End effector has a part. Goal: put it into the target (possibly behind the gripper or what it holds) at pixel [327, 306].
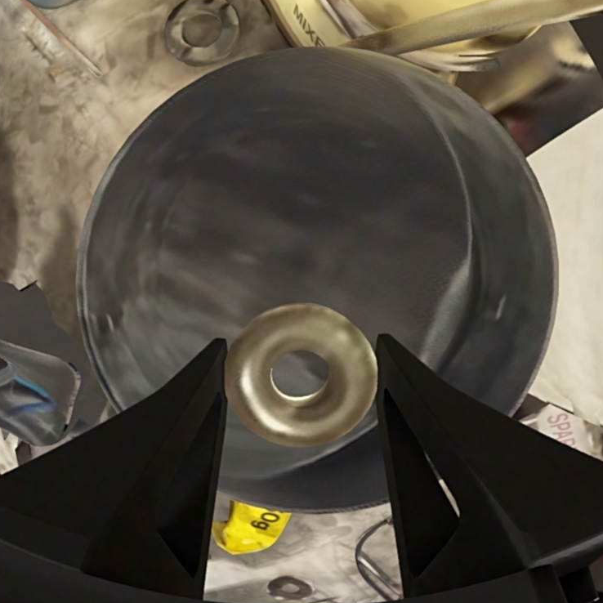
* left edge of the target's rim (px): [86, 333]
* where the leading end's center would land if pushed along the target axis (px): [300, 363]

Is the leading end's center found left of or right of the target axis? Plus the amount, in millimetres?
left, 11 mm

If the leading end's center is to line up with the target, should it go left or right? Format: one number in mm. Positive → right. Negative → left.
11

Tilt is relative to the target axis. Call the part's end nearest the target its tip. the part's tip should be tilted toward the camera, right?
yes

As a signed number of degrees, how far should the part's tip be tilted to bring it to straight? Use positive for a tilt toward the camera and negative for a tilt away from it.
+9°

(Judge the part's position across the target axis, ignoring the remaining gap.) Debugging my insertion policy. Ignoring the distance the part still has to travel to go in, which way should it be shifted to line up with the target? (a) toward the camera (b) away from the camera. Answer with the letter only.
a

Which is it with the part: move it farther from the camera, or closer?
Move it closer to the camera, 16 mm.
